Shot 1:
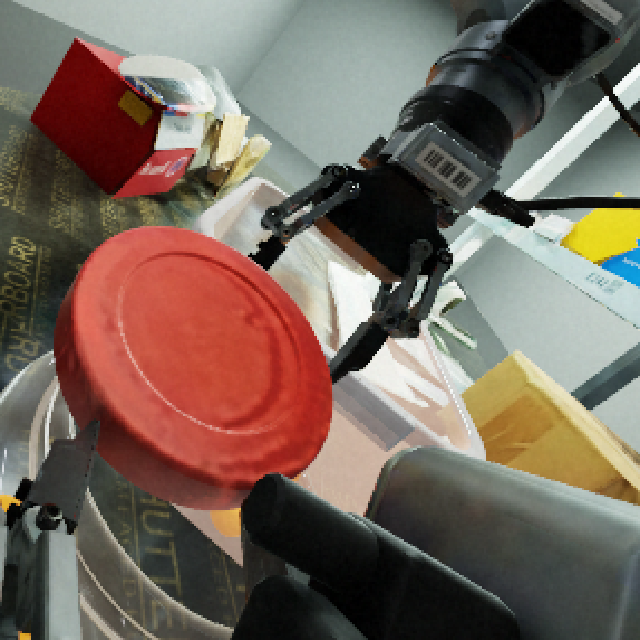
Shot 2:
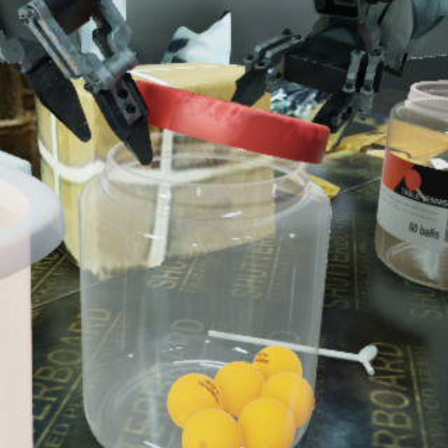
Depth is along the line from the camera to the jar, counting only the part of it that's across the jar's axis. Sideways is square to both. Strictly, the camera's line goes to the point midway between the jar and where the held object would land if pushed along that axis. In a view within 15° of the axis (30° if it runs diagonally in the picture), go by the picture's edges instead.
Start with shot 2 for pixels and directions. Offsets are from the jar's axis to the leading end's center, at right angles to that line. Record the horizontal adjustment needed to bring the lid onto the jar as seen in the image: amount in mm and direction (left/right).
11 mm left

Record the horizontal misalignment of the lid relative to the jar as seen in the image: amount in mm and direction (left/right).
11 mm right

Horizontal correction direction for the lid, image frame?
left

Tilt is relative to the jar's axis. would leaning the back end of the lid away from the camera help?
no

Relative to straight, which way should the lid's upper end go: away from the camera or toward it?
Its upper end should go toward the camera.

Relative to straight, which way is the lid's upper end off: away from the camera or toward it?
Its upper end is off away from the camera.

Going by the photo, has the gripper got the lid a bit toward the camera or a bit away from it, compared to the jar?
A bit toward the camera, 33 mm.

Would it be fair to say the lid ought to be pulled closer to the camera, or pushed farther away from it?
pushed

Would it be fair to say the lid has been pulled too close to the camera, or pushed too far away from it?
pulled

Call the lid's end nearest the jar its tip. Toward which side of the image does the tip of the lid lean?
Left
